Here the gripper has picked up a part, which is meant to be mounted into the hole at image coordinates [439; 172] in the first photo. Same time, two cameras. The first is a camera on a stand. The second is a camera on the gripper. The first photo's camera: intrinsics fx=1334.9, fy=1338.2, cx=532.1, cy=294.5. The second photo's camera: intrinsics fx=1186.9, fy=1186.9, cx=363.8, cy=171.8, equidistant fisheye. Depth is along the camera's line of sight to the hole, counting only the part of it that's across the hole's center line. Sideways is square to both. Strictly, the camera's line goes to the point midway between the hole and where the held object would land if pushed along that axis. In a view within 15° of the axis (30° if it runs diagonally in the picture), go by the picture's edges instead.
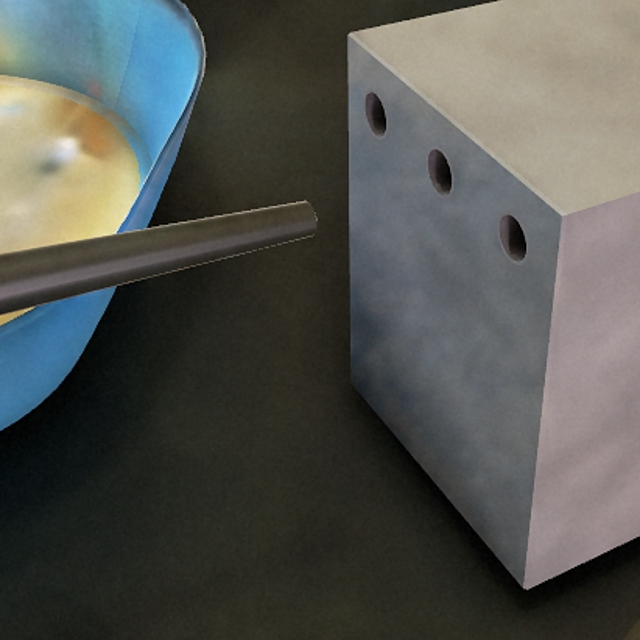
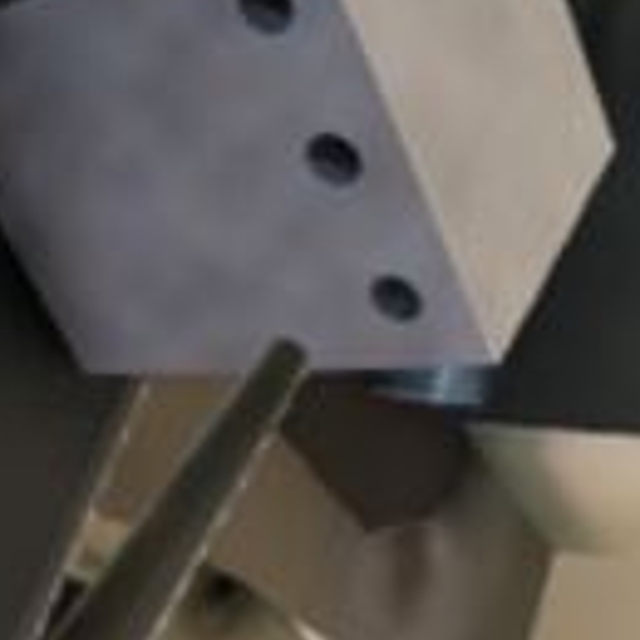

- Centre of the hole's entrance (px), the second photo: (333,160)
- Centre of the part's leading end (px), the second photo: (291,348)
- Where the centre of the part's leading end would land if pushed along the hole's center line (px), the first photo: (470,173)
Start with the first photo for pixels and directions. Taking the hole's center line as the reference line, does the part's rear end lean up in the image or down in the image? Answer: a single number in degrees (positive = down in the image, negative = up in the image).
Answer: -4
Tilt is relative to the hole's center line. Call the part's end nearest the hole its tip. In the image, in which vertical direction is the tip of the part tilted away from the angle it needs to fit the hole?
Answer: Down
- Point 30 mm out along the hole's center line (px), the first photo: (212,236)
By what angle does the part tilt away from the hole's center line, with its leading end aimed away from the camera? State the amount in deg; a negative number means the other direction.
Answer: 3
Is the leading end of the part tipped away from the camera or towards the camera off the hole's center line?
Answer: Away
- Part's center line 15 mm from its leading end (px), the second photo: (212,471)
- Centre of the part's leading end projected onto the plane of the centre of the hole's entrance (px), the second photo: (392,217)
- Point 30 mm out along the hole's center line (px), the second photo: (160,355)
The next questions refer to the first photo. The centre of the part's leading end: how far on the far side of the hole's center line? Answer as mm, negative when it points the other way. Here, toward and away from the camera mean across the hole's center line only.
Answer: -7.7
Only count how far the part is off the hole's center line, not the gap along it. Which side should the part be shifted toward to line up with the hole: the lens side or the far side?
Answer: the far side
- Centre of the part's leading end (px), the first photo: (316,217)
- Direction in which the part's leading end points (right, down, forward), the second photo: [0.35, -0.51, 0.79]
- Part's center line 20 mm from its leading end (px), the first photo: (143,253)
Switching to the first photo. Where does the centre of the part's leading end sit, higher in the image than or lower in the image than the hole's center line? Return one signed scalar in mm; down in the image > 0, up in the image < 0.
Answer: 1.1
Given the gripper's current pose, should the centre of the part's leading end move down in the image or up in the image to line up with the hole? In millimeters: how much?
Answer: 1.1 mm up
